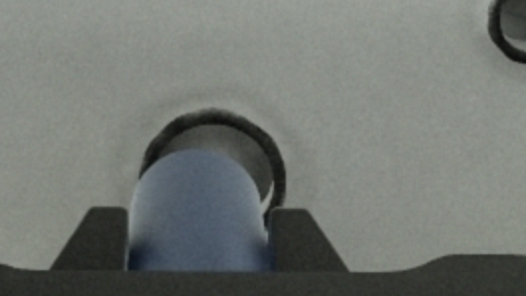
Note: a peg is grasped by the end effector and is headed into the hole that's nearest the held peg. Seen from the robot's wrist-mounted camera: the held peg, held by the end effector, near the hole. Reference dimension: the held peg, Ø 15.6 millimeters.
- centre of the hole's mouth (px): (213, 183)
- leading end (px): (196, 210)
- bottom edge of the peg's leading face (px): (196, 271)
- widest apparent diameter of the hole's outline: 120 px
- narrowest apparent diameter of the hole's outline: 116 px
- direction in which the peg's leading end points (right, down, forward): [-0.05, -0.28, 0.96]
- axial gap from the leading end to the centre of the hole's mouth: 34.2 mm
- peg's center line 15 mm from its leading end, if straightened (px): (189, 247)
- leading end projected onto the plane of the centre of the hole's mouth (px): (208, 141)

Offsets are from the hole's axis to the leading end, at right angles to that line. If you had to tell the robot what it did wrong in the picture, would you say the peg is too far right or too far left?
I'd say it's too far left.

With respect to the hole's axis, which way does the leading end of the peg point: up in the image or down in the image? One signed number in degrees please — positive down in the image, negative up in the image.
0

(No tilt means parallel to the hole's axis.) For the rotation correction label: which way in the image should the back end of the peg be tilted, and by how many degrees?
Left, 3°

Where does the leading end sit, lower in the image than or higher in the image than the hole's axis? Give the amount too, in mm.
higher, 6.1 mm
